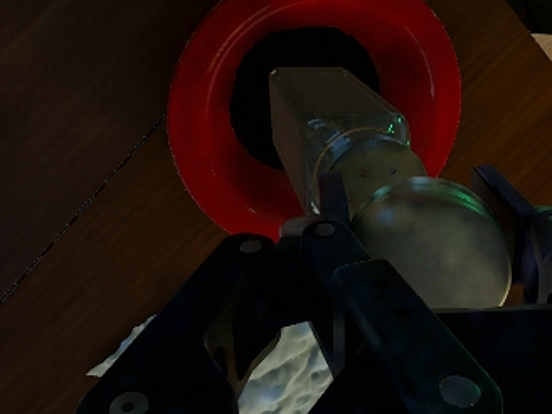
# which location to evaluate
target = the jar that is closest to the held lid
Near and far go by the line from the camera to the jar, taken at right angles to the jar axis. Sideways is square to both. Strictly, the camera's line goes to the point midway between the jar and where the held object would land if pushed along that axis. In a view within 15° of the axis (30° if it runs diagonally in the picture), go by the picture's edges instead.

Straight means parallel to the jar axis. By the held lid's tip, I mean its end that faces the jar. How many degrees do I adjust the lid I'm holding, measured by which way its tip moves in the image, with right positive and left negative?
-11°
